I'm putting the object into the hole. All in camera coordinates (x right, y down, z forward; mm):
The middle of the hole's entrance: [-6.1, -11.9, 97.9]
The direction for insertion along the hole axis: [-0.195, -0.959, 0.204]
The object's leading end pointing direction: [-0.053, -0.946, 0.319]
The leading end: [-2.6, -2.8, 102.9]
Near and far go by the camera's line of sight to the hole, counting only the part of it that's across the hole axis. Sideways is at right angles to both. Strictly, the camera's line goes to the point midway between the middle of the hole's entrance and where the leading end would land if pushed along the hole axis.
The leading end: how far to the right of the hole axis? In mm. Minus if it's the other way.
2
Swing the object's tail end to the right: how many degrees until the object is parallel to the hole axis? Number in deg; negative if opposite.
8
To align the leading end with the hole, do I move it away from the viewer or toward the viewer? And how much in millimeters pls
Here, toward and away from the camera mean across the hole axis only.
7 mm toward
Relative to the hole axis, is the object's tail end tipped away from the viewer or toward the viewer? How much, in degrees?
7° toward
